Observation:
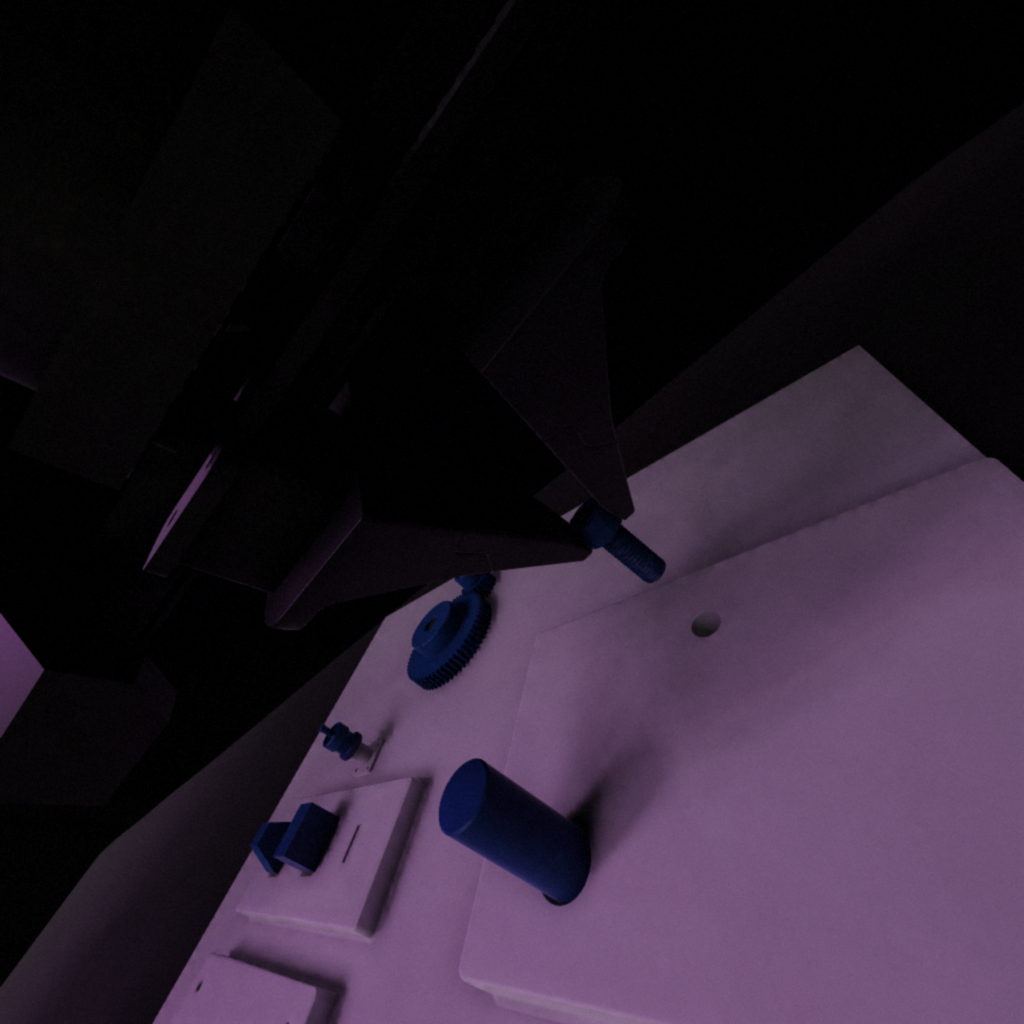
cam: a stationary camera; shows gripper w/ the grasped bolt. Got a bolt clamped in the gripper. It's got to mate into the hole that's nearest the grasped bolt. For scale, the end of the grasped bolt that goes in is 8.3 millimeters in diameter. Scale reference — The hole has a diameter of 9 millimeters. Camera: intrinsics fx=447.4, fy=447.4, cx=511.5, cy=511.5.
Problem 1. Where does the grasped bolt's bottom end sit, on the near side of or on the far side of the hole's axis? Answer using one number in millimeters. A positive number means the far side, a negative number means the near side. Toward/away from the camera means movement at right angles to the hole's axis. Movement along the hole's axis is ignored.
5
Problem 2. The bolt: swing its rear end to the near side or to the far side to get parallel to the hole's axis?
near side
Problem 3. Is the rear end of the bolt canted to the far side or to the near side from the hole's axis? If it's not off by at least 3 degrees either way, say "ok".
ok
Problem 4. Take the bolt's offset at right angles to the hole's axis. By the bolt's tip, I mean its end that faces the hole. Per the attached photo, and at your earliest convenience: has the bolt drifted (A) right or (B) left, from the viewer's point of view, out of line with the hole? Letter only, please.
B
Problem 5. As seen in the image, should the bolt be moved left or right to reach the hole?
Right
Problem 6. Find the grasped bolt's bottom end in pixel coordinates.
[654, 571]
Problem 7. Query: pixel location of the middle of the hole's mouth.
[705, 623]
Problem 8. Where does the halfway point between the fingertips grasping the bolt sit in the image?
[600, 531]
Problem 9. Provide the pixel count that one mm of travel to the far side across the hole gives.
2.6
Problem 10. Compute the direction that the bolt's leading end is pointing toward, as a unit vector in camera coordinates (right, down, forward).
[0.77, 0.59, 0.27]
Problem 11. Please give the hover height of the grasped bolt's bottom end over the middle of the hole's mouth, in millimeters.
22
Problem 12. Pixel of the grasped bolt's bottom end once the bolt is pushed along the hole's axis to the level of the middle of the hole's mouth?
[695, 615]
